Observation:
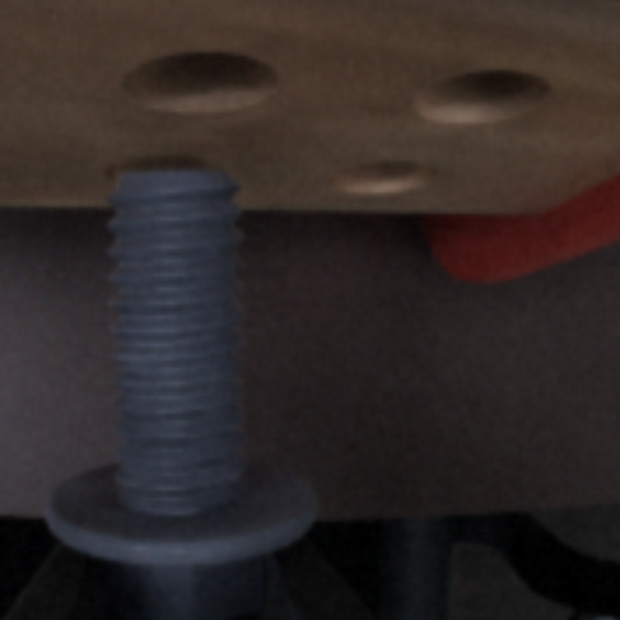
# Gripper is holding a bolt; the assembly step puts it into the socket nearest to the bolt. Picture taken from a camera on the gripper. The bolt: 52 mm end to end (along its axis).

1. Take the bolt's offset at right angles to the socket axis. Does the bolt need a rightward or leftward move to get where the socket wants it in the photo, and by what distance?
Rightward, 2.9 mm
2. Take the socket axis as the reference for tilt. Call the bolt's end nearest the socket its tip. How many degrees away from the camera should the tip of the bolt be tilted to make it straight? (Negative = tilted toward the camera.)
14.7°
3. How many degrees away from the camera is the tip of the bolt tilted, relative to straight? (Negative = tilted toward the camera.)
-14.7°
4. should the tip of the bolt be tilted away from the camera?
yes
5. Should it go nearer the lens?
Yes
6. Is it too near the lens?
No
